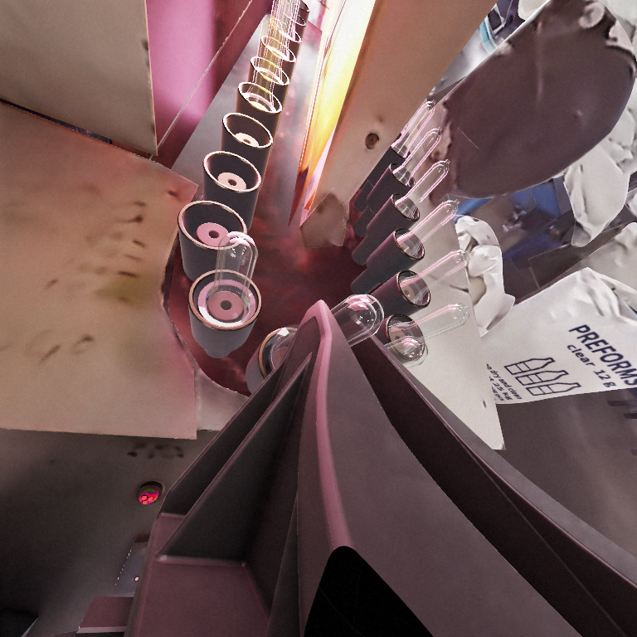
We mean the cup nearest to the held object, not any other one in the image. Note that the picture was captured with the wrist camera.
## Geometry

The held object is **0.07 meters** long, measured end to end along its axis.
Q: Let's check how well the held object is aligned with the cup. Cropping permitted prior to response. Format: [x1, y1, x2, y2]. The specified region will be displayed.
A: [240, 270, 430, 460]
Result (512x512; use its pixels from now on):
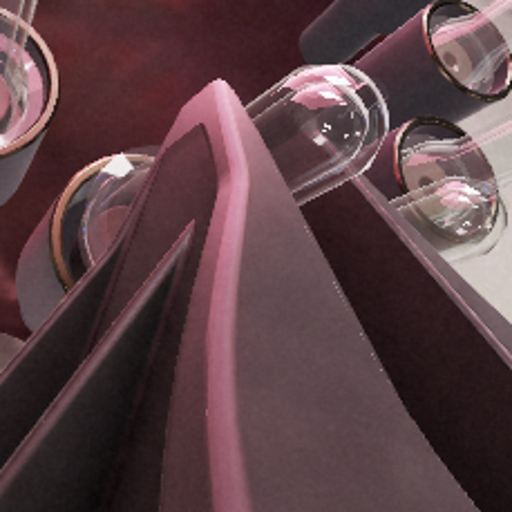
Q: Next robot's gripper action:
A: Swing the held object's tail end 5.2° to the left, pivoting on its leading end. Shift the held object 2.2 mm to the right and 2.1 mm toward the top of the picture. Then slide it straight in.
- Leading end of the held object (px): [137, 241]
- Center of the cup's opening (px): [141, 237]
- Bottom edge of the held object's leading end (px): [134, 303]
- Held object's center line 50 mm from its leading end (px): [278, 152]
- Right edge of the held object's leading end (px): [191, 248]
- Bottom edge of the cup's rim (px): [137, 319]
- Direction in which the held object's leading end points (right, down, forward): [-0.50, 0.40, 0.77]
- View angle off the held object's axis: 27.8°
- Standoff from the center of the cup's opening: 4.4 mm
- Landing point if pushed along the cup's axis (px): [131, 246]
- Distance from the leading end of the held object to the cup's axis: 3.1 mm
